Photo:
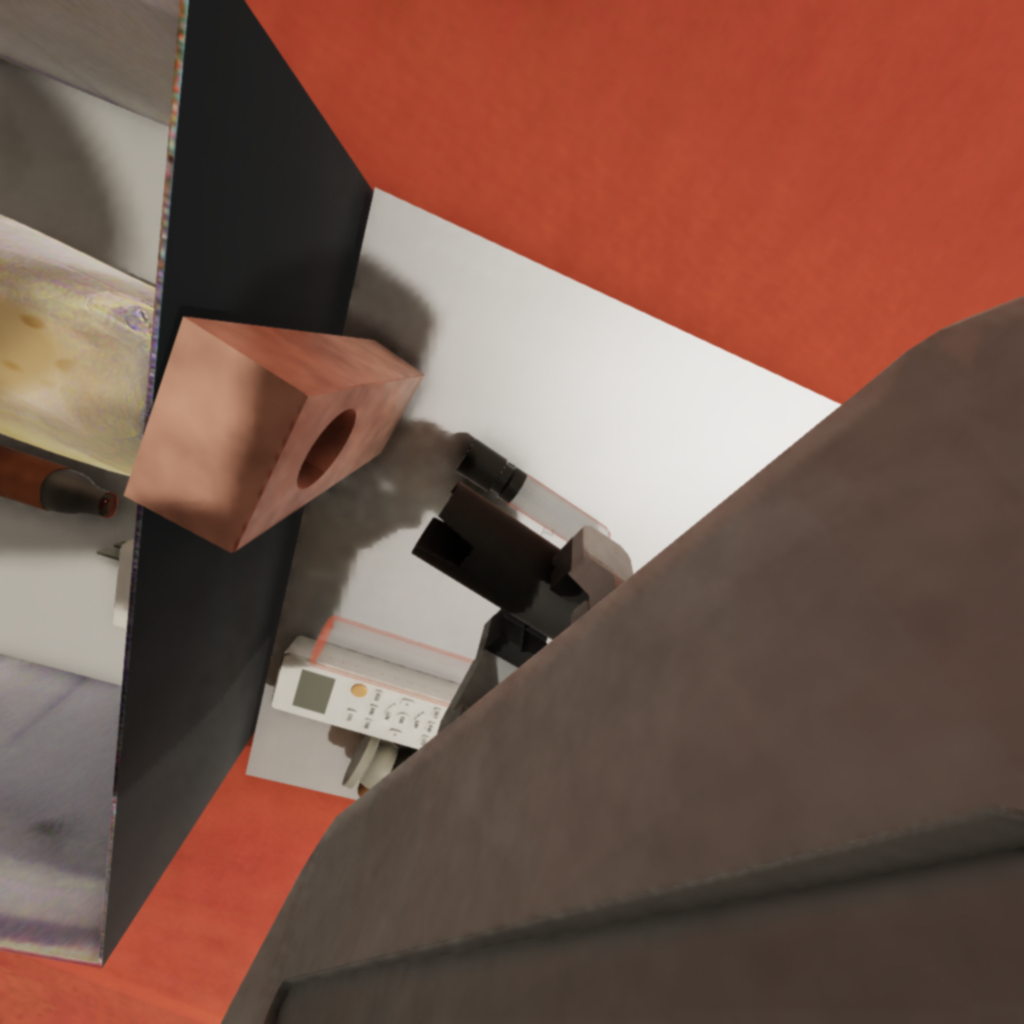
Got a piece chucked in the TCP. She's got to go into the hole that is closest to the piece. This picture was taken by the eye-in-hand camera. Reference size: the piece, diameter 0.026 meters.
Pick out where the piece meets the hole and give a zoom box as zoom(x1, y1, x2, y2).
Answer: zoom(260, 280, 680, 700)
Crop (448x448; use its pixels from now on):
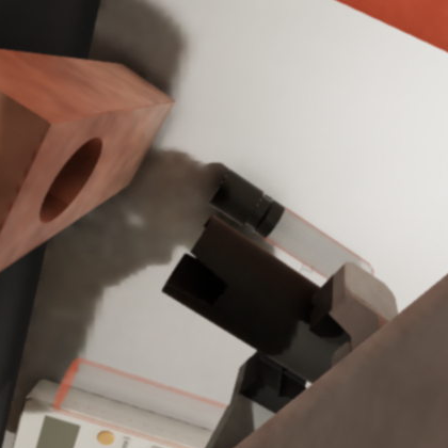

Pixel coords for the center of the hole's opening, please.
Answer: (72, 180)

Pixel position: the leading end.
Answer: (187, 252)

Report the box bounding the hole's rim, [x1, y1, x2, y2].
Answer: [39, 137, 102, 222]

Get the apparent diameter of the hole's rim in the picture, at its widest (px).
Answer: 102 px

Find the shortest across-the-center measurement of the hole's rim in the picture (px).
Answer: 28 px

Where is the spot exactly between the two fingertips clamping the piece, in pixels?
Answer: (311, 325)

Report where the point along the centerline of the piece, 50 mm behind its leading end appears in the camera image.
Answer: (325, 341)

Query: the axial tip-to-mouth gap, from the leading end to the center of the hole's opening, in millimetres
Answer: 37 mm

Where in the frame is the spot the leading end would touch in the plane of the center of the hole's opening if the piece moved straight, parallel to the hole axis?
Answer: (68, 179)

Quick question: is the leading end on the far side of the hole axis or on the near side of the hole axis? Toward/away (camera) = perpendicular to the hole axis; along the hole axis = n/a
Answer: Near side

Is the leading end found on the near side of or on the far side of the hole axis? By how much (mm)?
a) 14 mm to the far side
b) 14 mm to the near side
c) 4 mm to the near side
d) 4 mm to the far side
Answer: c

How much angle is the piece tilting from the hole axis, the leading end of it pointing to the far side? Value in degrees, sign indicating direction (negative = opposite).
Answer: -1

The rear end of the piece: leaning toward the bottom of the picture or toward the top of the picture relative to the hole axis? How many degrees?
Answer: Down, 1°
